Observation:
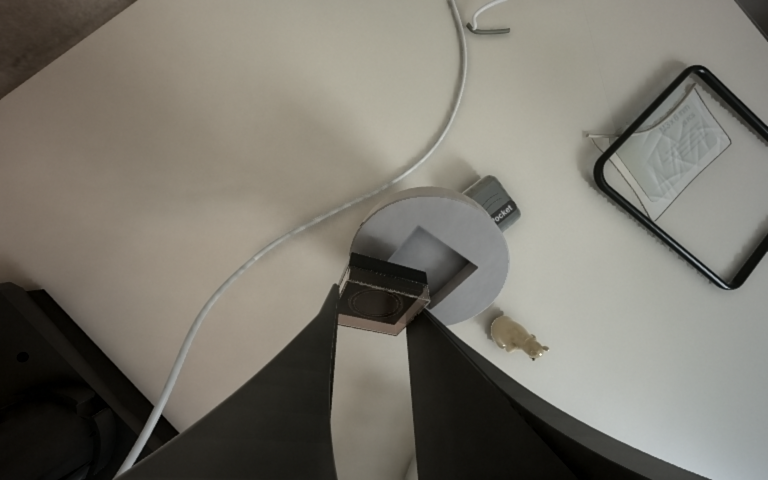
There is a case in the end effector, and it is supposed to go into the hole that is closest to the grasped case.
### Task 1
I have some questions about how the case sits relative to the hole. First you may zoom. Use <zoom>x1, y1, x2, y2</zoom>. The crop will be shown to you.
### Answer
<zoom>210, 70, 560, 420</zoom>
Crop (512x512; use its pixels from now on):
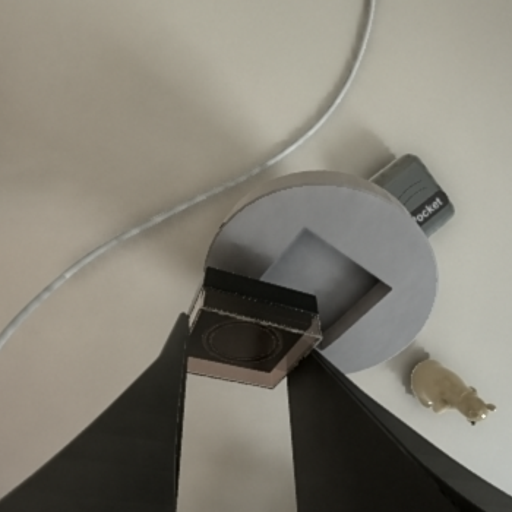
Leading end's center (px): (244,313)
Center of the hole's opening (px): (314,295)
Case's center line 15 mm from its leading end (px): (242,347)
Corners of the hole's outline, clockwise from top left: (304,226), (394,289), (322,352), (241,300)
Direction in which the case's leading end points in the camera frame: [0.02, -0.68, 0.74]
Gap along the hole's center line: 11 mm
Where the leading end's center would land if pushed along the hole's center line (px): (248,296)
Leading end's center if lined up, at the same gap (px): (314,312)
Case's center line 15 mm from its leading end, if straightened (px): (236,340)
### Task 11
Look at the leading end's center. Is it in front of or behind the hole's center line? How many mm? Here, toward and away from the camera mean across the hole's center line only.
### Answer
Behind, 5 mm
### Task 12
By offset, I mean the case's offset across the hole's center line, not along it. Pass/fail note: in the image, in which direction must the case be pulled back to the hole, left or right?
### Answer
Right
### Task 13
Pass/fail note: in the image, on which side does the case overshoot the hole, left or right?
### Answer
Left
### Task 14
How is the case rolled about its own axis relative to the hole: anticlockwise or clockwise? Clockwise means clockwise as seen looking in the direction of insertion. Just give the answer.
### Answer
Anticlockwise
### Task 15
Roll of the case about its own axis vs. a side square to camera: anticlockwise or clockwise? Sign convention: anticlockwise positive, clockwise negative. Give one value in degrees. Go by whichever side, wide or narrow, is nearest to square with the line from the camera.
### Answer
-18
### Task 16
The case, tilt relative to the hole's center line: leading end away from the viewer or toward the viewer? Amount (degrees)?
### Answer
Toward, 15°
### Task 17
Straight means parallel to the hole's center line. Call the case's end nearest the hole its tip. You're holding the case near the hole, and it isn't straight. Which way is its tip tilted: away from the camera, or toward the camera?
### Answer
toward
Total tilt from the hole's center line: 17°
